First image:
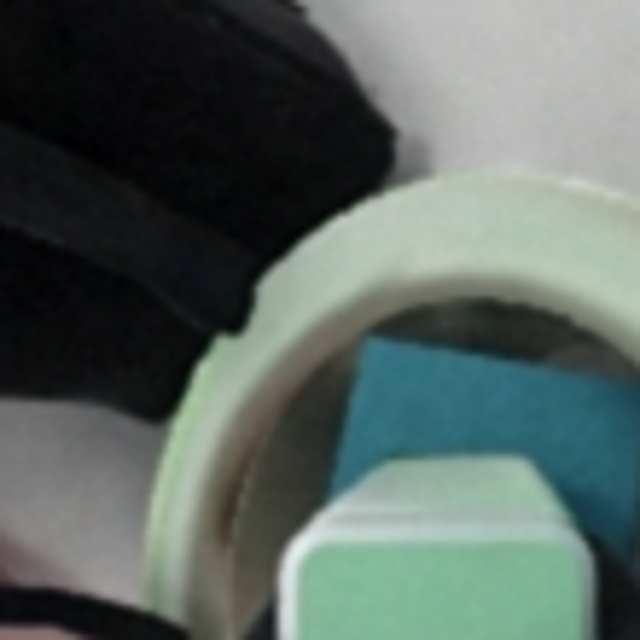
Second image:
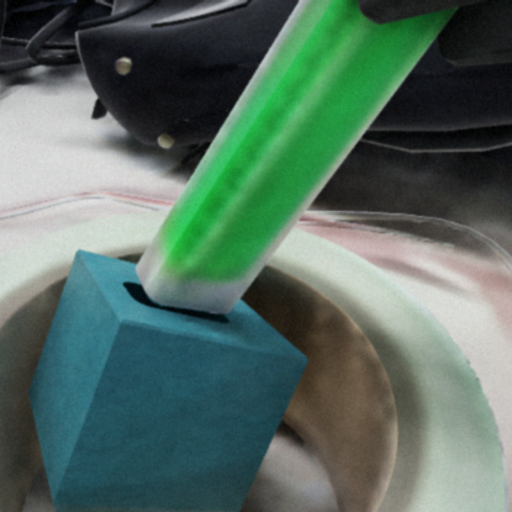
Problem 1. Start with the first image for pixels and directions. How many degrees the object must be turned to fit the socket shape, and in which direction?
10.7° clockwise
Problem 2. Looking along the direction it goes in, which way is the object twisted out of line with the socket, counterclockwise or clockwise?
It's twisted 10.7° counterclockwise out of line.
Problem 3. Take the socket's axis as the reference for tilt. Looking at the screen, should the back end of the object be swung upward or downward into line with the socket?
upward
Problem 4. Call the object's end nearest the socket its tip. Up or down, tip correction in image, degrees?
Down 18.5°
